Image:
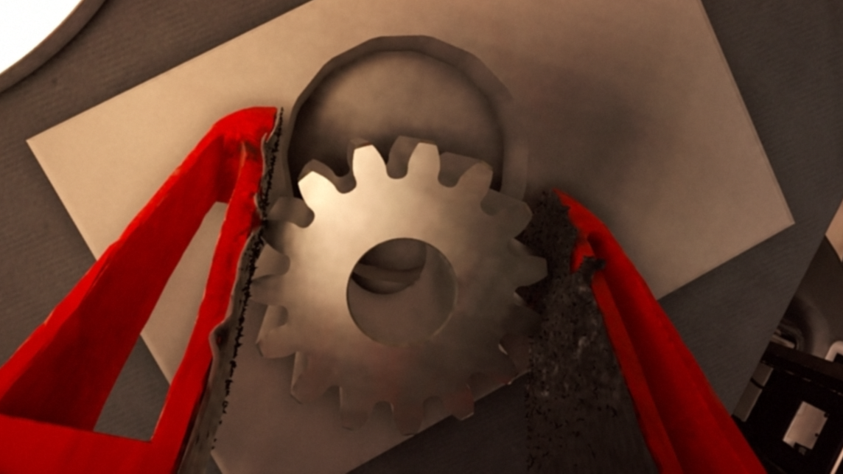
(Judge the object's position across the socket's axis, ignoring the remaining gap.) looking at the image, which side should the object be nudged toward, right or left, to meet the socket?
right
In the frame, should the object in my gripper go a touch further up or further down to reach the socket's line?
up
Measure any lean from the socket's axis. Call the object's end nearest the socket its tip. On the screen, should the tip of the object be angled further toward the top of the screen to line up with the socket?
No
